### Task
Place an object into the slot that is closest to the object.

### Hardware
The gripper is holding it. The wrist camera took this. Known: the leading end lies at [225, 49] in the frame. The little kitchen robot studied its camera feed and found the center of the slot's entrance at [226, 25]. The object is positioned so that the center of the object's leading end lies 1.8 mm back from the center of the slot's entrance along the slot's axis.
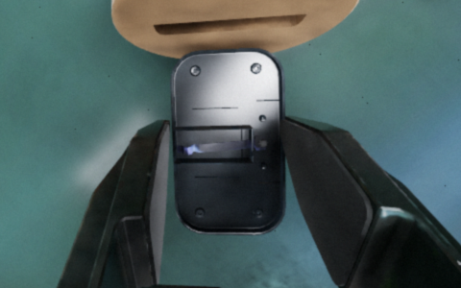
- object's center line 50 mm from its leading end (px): [228, 183]
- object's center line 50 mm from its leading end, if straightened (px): [231, 194]
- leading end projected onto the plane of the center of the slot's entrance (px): [224, 44]
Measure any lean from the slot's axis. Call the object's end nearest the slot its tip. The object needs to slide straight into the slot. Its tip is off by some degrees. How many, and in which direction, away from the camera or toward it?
16 degrees, toward the camera.
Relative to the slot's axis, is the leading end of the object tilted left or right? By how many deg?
right, 1°
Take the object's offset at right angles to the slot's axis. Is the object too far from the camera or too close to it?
Too far from the camera, by 16.1 mm.
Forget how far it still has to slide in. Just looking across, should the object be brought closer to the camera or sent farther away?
closer
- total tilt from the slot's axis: 16°
